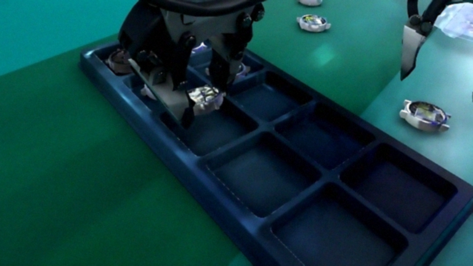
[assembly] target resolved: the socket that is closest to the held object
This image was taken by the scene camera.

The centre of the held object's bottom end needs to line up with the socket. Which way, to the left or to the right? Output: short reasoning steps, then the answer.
Leading end at [201, 105], socket at [208, 120]
Gap along the axis ≈ 8.6 mm
Pushed straight in, it lands at [201, 113]
Its miss has a component of 6.7 px to the left
Scale that way ≈ 1.2 px/mm
Offset = 6.7 / 1.2 = 5.6 mm
Answer: Right
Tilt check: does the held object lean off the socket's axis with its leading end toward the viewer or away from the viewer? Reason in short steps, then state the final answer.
Leading end at [201, 105]
10 mm back along its center line: [199, 94]
If it were straight, that would be at [201, 95]
The difference has a component of 1.4 px away from the viewer
At about 0.71 px/mm, that's 1.4 / 0.71 = 2.0 mm
Its tail end leans asin(2.0 / 10) = 12° that way, so its leading end points toward the viewer
Answer: Toward
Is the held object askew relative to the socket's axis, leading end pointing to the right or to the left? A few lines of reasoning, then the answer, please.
Leading end at [201, 105]
10 mm back along its center line: [199, 94]
If it were straight, that would be at [201, 95]
The difference has a component of 2.8 px to the left
At about 1.24 px/mm, that's 2.8 / 1.24 = 2.3 mm
Its tail end leans asin(2.3 / 10) = 13° that way, so its leading end points to the right
Answer: Right
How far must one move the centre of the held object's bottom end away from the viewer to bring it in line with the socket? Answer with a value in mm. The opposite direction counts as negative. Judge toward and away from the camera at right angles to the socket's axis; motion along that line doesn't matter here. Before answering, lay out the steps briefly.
Leading end at [201, 105], socket at [208, 120]
Gap along the axis ≈ 8.6 mm
Pushed straight in, it lands at [201, 113]
Its miss has a component of 6.9 px away from the viewer
Scale that way ≈ 0.75 px/mm
Offset = 6.9 / 0.75 = 9.2 mm
Answer: -9.2
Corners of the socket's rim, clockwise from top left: [155, 115], [216, 91], [261, 126], [198, 158]
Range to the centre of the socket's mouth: 28.0 cm
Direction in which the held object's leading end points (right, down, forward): [0.18, 0.85, 0.50]
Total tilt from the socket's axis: 17°
